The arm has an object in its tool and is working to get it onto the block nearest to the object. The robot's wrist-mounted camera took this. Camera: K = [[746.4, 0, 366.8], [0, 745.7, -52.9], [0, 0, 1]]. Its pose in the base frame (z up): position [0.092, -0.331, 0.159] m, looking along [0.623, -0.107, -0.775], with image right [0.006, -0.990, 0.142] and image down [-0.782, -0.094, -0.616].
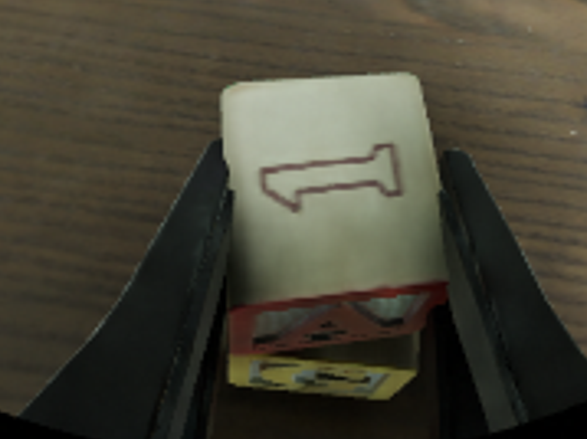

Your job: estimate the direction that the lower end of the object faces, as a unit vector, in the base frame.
[-0.01, 0.00, -1.00]

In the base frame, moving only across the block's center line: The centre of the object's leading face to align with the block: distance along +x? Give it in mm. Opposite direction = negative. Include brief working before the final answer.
Move right ≈ 3.6 mm, along [-0.28, -0.96, 0.00]
Move to the far side ≈ -0.7 mm, along [0.96, -0.28, 0.00]
x: 3.6 × -0.28 + -0.7 × 0.96 = -1.7 mm
Answer: -1.7

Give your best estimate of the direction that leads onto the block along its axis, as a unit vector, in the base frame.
[0.00, 0.00, -1.00]

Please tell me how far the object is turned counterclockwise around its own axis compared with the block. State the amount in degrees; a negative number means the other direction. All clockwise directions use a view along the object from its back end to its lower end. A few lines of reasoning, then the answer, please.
Across its lower end, its midline runs from (227, 254) to (400, 236)
Matched to the block, that would run from (228, 235) to (401, 254)
So it's rolled about 12° counterclockwise
Answer: 12

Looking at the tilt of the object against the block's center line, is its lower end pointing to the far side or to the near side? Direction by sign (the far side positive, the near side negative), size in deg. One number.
-1

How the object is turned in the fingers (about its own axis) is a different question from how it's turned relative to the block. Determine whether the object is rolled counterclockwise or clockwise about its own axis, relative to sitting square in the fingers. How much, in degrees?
counterclockwise, 9°

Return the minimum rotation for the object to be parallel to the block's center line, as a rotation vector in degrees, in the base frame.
[0, 0, 0]

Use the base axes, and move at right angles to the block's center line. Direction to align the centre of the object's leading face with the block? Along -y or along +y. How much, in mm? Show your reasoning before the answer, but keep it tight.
Move right ≈ 3.6 mm, along [-0.28, -0.96, 0.00]
Move to the far side ≈ -0.7 mm, along [0.96, -0.28, 0.00]
y: 3.6 × -0.96 + -0.7 × -0.28 = -3.3 mm
Answer: -y, 3.3 mm

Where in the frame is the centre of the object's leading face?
(316, 245)

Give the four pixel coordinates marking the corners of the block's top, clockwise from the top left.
(260, 162), (420, 180), (417, 373), (230, 354)

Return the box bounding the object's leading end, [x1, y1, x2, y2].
[225, 152, 416, 358]

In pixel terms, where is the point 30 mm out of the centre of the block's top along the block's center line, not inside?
(357, 196)

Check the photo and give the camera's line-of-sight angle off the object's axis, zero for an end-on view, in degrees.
18°

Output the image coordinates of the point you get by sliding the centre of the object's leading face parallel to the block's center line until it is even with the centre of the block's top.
(315, 248)

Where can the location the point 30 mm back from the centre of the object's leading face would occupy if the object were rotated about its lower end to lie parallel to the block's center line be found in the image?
(335, 176)
